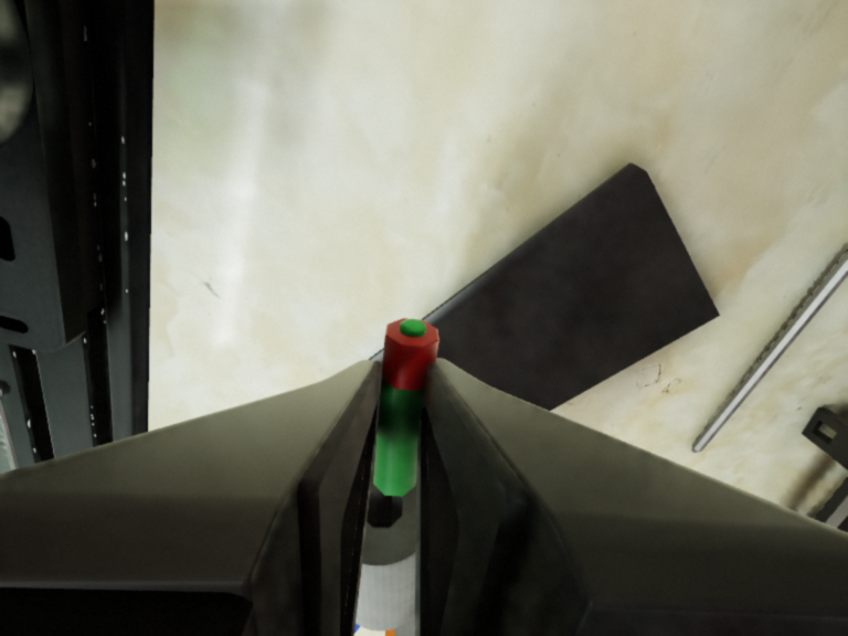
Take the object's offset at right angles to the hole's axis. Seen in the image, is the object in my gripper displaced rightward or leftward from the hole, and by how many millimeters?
Rightward, 4 mm

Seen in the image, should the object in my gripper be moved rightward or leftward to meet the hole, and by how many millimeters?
Leftward, 4 mm

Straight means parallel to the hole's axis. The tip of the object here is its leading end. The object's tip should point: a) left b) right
b

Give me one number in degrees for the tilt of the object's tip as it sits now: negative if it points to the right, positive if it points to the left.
+4.6°

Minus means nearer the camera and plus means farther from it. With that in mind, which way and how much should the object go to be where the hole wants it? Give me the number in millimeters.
+4 mm
